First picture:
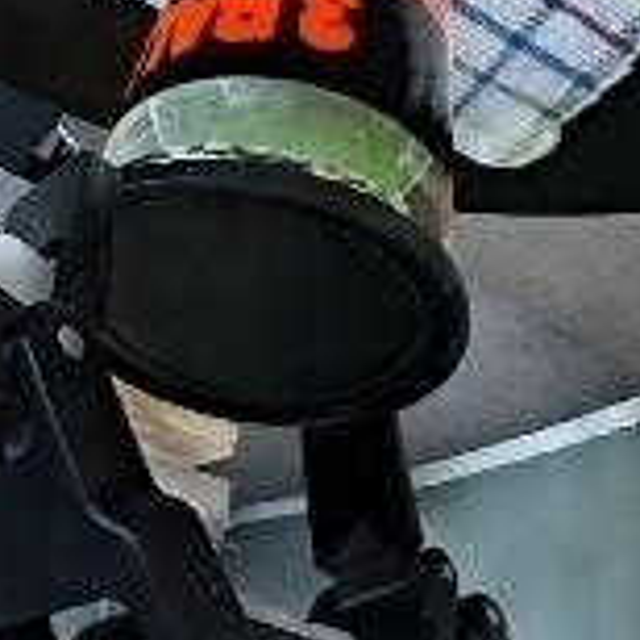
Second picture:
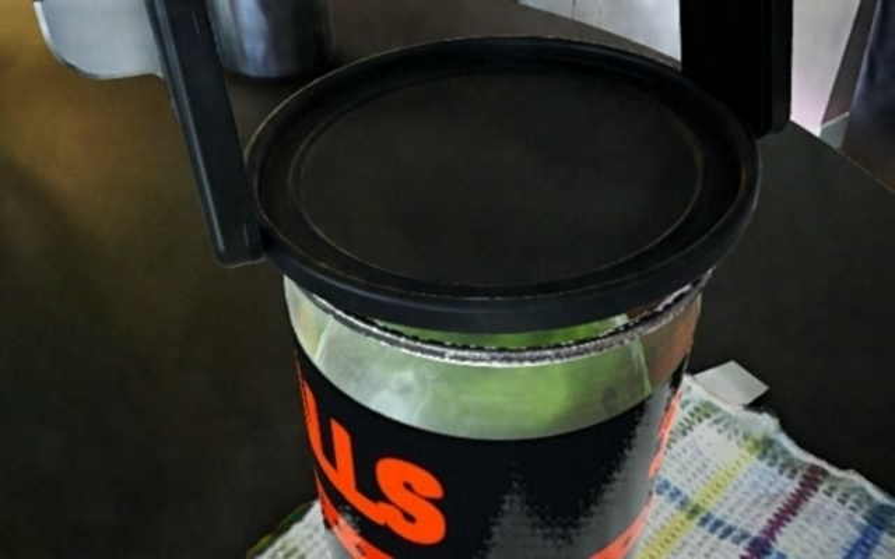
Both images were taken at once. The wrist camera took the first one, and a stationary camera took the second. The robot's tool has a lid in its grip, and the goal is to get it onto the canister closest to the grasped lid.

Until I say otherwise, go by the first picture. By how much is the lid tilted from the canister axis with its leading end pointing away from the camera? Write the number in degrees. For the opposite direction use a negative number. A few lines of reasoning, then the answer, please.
If it were straight, the lid would be seen about 61° from end-on
It's seen about 57° from end-on
Its back end leans 61 - 57 = 4° towards the camera, so its leading end points away from the camera
So: +4
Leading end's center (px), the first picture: (251,308)
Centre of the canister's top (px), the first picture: (256,287)
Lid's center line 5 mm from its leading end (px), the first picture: (246,330)
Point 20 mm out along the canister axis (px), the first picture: (236,381)
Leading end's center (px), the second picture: (495,169)
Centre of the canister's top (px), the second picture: (495,192)
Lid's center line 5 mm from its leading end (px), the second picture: (494,142)
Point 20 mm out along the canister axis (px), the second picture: (500,85)
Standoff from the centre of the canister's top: 4.8 mm
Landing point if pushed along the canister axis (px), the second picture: (494,193)
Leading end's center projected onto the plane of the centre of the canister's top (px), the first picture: (255,286)
